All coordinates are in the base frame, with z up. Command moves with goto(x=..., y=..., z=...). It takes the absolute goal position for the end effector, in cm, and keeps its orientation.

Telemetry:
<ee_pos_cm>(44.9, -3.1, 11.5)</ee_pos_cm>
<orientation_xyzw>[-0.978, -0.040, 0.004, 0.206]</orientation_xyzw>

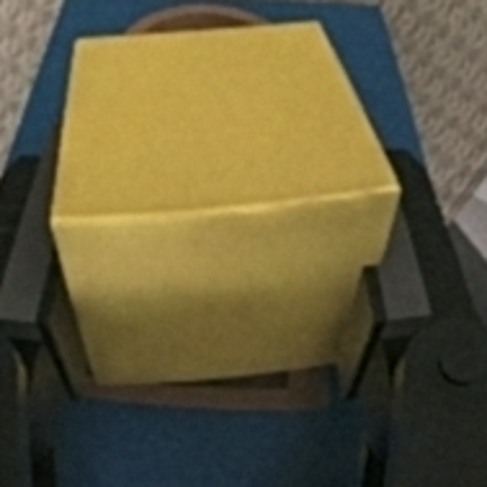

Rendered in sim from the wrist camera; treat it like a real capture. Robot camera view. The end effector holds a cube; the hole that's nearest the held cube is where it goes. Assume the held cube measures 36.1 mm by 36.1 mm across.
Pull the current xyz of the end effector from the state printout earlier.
(44.9, -3.1, 11.5)
